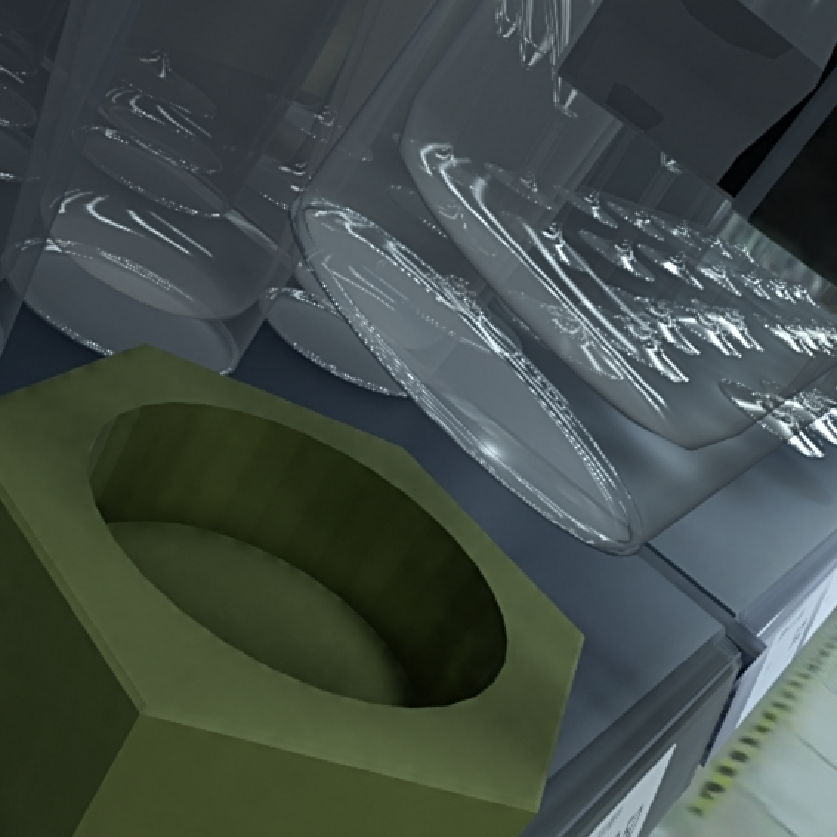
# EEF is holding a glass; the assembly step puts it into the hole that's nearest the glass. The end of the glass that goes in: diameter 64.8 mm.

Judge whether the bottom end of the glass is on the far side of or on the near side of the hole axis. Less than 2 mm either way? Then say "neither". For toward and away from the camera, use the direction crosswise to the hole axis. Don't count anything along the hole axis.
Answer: neither
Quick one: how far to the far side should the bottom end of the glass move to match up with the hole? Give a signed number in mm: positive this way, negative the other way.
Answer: 1.6
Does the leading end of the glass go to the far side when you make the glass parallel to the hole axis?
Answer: Yes
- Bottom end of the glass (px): (465, 380)
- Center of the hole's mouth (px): (312, 539)
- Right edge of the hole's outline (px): (506, 657)
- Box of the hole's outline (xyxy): [87, 402, 505, 707]
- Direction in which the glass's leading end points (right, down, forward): [-0.68, 0.64, 0.36]
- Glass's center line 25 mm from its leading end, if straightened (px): (573, 207)
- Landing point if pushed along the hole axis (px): (349, 567)
